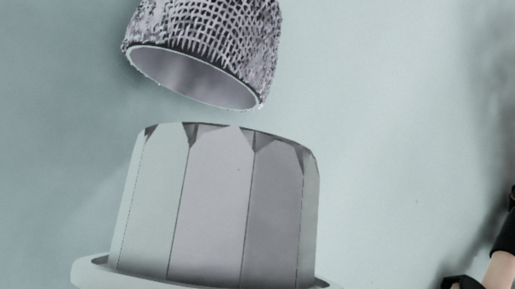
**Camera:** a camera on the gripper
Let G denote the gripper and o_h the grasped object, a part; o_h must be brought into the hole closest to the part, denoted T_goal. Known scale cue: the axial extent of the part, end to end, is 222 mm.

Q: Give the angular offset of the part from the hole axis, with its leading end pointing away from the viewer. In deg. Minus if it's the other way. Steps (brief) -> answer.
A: If it were straight, the part would be seen about 84° from end-on
It's seen about 75° from end-on
Its tail end leans 84 - 75 = 9° toward the viewer, so its leading end points away from the viewer
Answer: 9

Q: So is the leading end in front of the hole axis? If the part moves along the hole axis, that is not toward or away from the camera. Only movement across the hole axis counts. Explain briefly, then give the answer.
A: Leading end at (228, 153), hole at (194, 83)
Gap along the axis ≈ 20.6 mm
Pushed straight in, it lands at (255, 74)
Its miss has a component of 30.0 px toward the viewer
Scale that way ≈ 1.14 px/mm
Offset = 30.0 / 1.14 = 26.3 mm
Answer: yes

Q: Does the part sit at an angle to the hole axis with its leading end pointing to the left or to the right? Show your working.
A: Leading end at (228, 153)
20 mm back along its center line: (217, 241)
If it were straight, that would be at (200, 236)
The difference has a component of 15.4 px to the right
At about 4.46 px/mm, that's 15.4 / 4.46 = 3.5 mm
Its tail end leans asin(3.5 / 20) = 10° that way, so its leading end points to the left
Answer: left

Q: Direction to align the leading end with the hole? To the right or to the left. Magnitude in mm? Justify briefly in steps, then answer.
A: Leading end at (228, 153), hole at (194, 83)
Gap along the axis ≈ 20.6 mm
Pushed straight in, it lands at (255, 74)
Its miss has a component of 53.1 px to the right
Scale that way ≈ 3.57 px/mm
Offset = 53.1 / 3.57 = 14.9 mm
Answer: left, 14.9 mm
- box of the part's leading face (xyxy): [139, 120, 316, 172]
